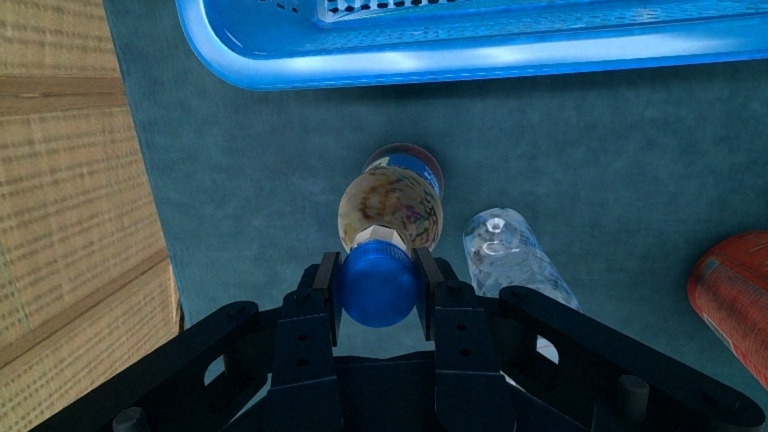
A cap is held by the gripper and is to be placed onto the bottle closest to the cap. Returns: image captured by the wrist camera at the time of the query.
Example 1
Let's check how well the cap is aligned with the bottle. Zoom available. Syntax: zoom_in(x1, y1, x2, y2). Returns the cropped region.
zoom_in(340, 220, 460, 340)
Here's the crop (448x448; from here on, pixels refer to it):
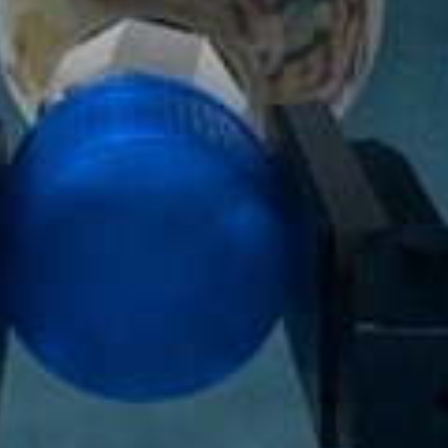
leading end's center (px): (139, 204)
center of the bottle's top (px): (128, 164)
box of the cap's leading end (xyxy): [1, 73, 275, 329]
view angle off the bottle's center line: 28°
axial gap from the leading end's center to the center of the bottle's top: 6.1 mm
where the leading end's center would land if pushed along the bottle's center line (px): (147, 179)
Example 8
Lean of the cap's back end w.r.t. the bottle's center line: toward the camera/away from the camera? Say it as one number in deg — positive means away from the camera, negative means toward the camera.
-8
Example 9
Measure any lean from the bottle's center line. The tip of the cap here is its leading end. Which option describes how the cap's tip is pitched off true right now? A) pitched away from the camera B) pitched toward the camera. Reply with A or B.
A
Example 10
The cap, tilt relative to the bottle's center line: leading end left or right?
left
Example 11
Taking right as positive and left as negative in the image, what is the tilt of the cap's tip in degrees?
-9°
